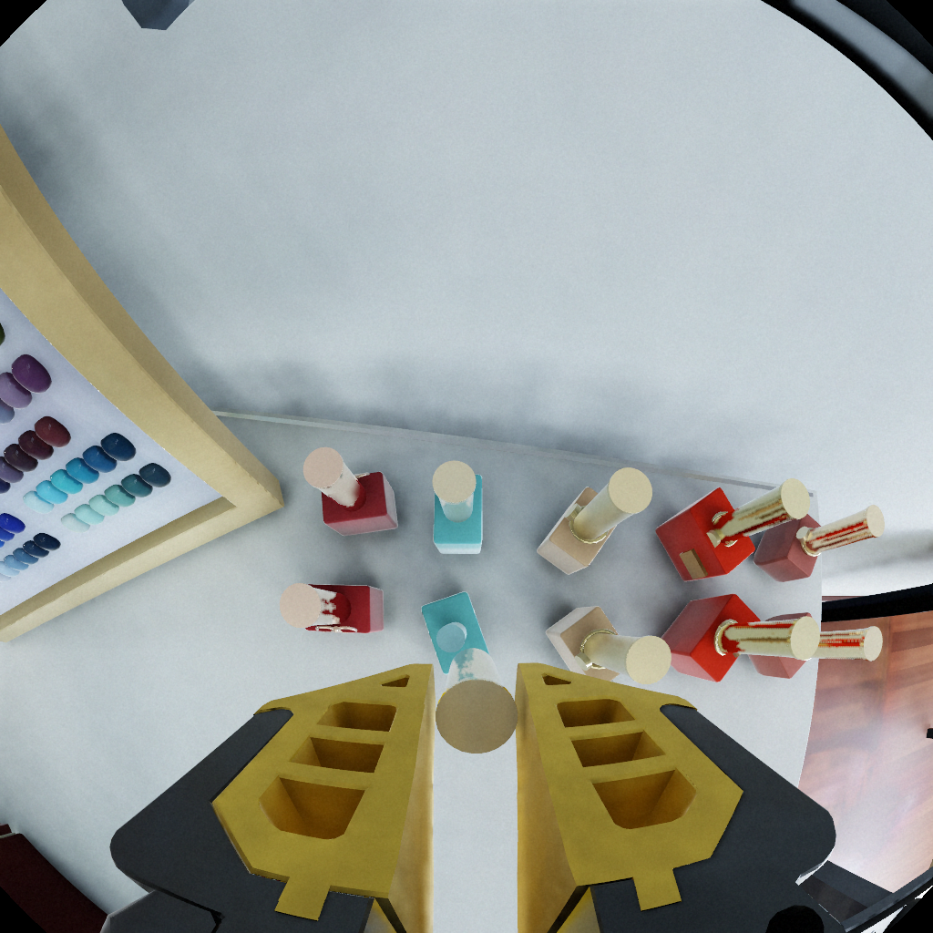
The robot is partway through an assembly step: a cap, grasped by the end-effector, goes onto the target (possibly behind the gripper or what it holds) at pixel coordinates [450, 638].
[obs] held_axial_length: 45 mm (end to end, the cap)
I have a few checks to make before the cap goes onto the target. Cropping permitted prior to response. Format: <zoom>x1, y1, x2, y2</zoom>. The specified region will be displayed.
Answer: <zoom>420, 590, 540, 710</zoom>
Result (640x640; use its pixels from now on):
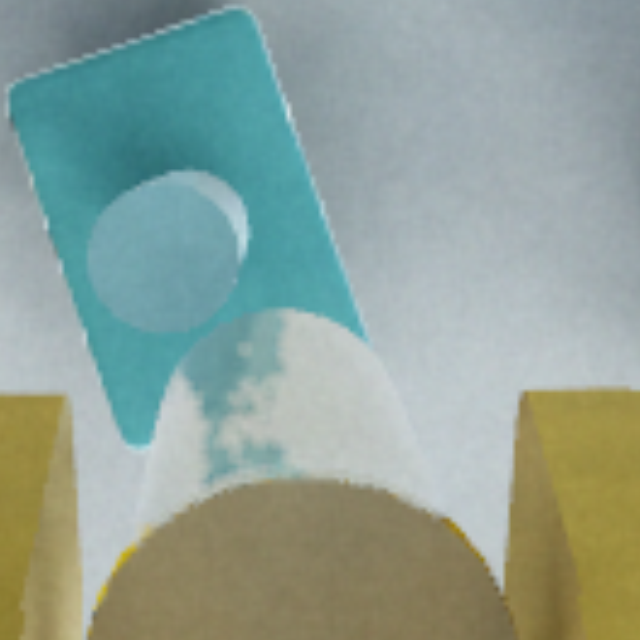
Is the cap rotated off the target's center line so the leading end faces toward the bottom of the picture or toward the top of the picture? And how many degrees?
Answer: 4.1° up
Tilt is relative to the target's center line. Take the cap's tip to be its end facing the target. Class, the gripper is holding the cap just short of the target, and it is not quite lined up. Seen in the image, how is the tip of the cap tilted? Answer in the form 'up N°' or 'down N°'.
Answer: up 4.1°
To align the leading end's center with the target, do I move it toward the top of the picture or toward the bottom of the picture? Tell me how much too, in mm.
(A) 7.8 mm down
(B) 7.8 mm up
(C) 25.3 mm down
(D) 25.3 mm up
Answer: B
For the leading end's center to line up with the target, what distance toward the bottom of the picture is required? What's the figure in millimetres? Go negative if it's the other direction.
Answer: -7.8
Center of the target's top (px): [164, 258]
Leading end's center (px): [279, 424]
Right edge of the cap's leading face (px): [400, 423]
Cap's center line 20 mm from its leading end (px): [287, 513]
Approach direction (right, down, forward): [0.01, 0.33, 0.94]
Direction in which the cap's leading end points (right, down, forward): [0.00, 0.26, 0.96]
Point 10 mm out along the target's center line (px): [155, 268]
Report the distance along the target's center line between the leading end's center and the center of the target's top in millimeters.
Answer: Hard to tell when looking along the axis: roughly 10 to 25 mm. A side view would help.
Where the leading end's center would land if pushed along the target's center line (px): [279, 385]
